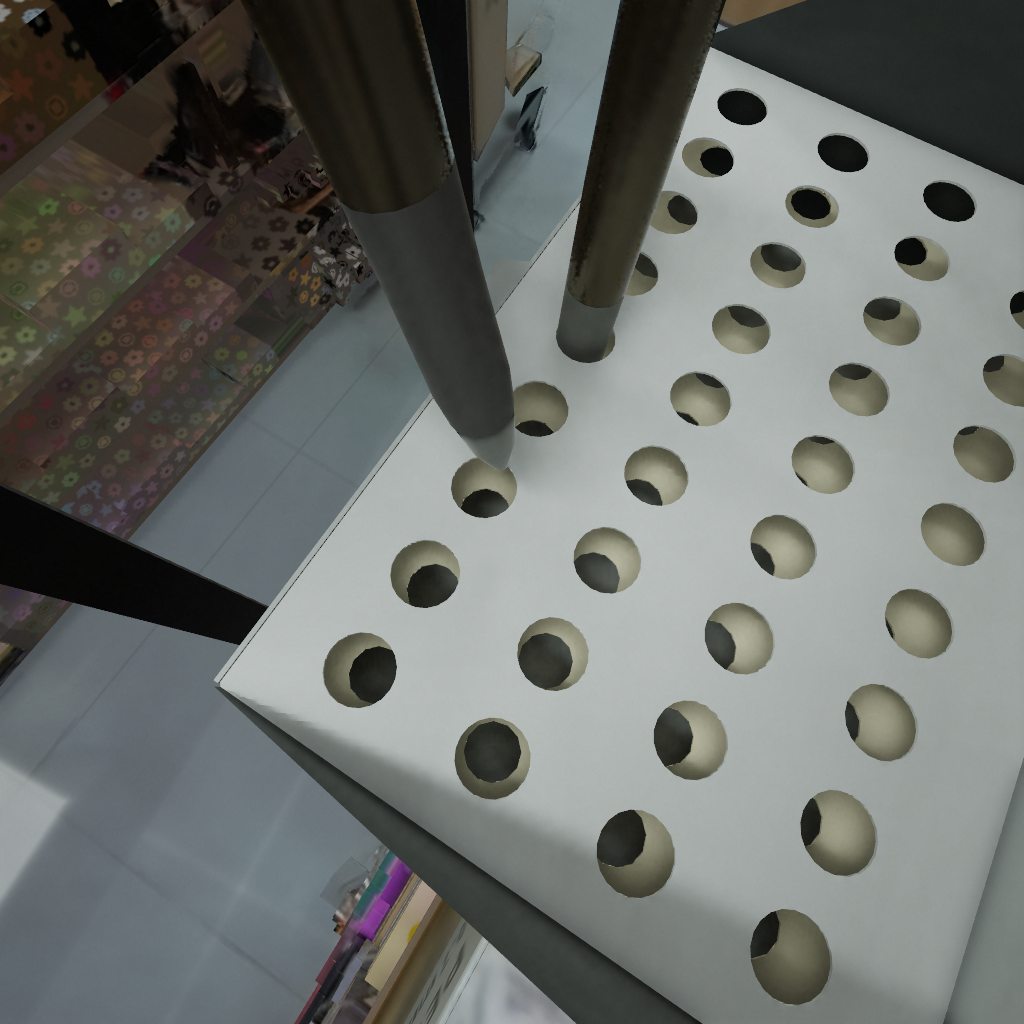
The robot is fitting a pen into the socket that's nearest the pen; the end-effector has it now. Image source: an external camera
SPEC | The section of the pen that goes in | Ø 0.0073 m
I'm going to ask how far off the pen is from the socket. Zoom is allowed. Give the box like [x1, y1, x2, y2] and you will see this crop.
[360, 320, 630, 590]
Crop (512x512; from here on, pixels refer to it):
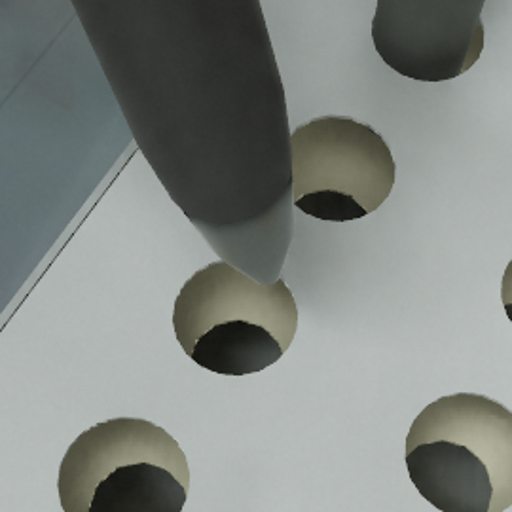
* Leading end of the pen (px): x=267, y=273
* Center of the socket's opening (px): x=235, y=316
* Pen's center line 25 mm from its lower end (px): x=196, y=78
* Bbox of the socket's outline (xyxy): [172, 258, 298, 376]
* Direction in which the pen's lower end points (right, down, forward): [0.17, 0.44, 0.88]
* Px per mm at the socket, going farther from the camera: 9.8
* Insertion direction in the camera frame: [-0.03, 0.31, 0.95]
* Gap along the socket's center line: 1.17 cm
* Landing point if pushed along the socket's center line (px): x=265, y=321
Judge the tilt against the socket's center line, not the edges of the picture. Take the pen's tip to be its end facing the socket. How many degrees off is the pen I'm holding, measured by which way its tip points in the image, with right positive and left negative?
12°
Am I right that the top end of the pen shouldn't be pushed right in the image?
No
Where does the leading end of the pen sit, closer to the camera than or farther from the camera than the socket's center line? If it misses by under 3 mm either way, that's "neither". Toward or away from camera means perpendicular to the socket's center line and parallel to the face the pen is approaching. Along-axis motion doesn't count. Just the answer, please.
neither
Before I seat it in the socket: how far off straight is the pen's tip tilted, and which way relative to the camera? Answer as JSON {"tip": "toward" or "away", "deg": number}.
{"tip": "toward", "deg": 9}
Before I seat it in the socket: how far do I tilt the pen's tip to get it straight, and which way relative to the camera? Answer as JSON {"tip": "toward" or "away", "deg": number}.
{"tip": "away", "deg": 9}
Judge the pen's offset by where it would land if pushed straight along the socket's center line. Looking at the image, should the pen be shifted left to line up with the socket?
Yes
